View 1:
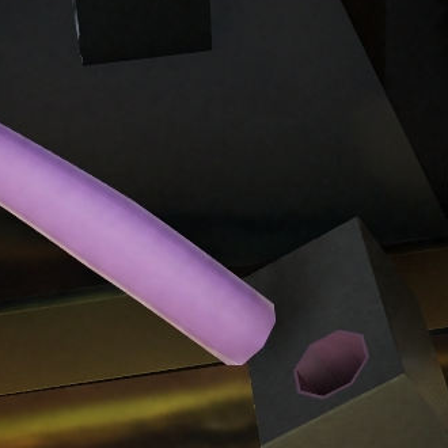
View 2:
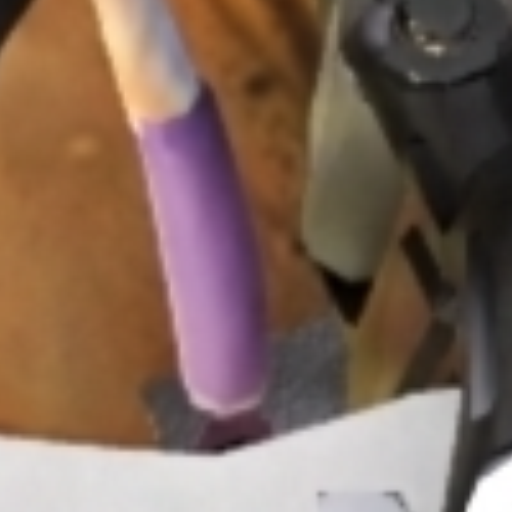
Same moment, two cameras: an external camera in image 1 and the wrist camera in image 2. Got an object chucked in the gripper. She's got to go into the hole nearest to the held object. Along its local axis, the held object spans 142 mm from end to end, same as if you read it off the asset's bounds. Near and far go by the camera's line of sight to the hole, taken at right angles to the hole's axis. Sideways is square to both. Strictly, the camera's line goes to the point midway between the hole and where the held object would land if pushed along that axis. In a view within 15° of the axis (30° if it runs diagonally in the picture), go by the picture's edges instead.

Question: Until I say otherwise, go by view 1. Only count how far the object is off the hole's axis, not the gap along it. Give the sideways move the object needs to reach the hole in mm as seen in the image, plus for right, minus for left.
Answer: +7.4 mm
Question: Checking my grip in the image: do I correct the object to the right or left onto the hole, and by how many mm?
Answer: Right, 7.4 mm
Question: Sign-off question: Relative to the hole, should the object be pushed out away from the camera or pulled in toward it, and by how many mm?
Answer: In toward the camera, 4.6 mm
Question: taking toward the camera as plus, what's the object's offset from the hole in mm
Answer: -4.6 mm
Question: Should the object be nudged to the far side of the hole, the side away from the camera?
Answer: No
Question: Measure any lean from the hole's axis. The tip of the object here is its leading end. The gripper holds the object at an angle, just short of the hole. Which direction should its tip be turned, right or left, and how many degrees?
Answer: Left, 13 degrees
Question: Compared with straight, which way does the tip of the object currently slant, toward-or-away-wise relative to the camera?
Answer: Toward the camera
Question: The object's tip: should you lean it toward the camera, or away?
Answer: away
